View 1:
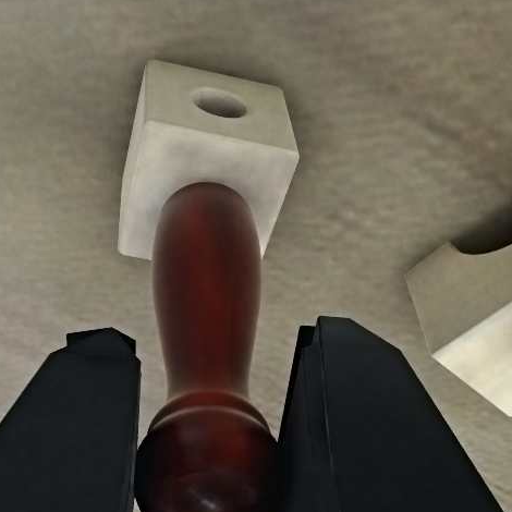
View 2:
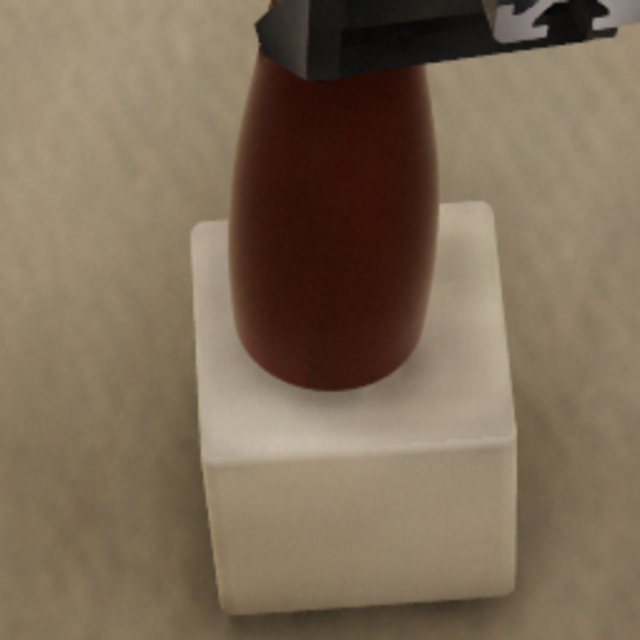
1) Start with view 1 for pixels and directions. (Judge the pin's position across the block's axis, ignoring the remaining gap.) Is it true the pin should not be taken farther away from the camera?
Yes
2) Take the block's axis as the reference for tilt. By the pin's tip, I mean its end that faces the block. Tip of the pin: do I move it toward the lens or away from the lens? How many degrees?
Toward the lens, 4°
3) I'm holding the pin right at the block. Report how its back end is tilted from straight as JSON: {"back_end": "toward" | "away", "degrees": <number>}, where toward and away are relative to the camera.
{"back_end": "toward", "degrees": 4}
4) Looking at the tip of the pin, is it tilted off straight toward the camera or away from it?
Away
